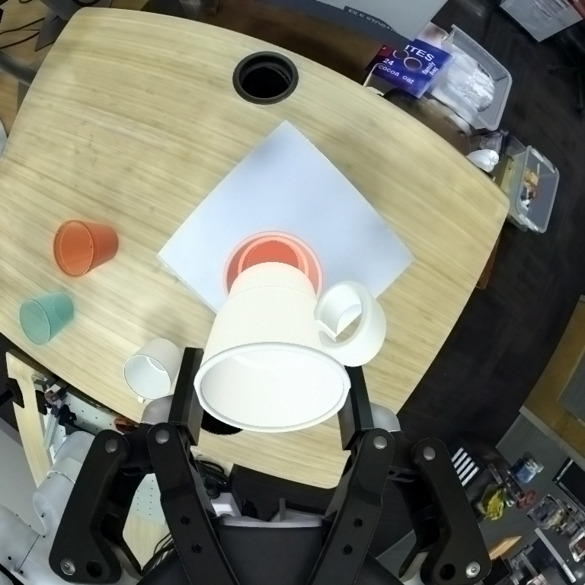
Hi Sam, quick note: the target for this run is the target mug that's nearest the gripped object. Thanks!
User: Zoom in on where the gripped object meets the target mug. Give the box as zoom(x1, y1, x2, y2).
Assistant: zoom(80, 220, 380, 520)
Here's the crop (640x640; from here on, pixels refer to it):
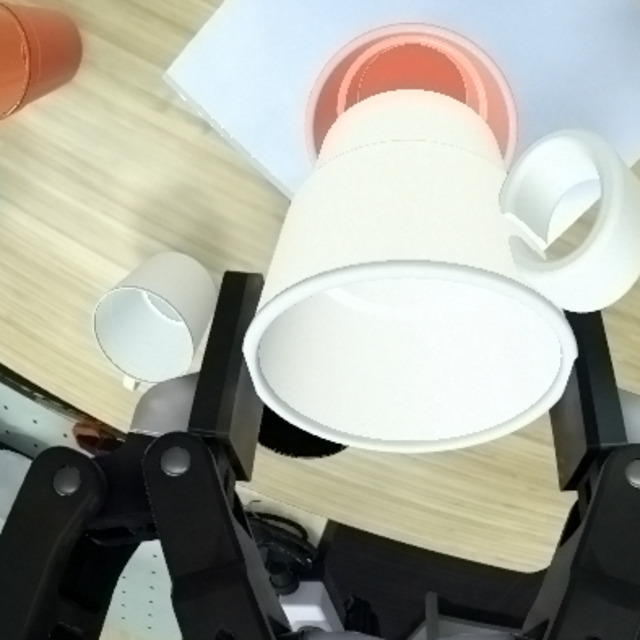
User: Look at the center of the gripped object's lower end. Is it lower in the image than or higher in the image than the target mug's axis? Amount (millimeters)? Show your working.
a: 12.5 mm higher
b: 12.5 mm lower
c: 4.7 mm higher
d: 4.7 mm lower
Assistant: Leading end at (410, 163), target mug at (411, 131)
Gap along the axis ≈ 18.1 mm
Pushed straight in, it lands at (410, 147)
Its miss has a component of 15.8 px down in the image
Scale that way ≈ 3.38 px/mm
Offset = 15.8 / 3.38 = 4.7 mm
=> d
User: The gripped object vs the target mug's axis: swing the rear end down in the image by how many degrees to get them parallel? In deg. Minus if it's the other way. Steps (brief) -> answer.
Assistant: Leading end at (410, 163)
50 mm back along its center line: (409, 314)
If it were straight, that would be at (408, 232)
The difference has a component of 90.5 px down in the image
At about 4.67 px/mm, that's 90.5 / 4.67 = 19.4 mm
Its rear end leans asin(19.4 / 50) = 23° that way, so its leading end points up in the image
=> -23
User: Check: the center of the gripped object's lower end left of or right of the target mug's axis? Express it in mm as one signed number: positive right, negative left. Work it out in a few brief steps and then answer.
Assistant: Leading end at (410, 163), target mug at (411, 131)
Gap along the axis ≈ 18.1 mm
Pushed straight in, it lands at (410, 147)
Its miss has a component of 0.8 px left
Scale that way ≈ 3.46 px/mm
Offset = 0.8 / 3.46 = 0.2 mm
=> -0.2
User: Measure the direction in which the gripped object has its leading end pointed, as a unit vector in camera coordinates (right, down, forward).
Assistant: [-0.05, -0.60, 0.80]
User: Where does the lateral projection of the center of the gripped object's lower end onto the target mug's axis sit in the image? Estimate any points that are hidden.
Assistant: (410, 145)
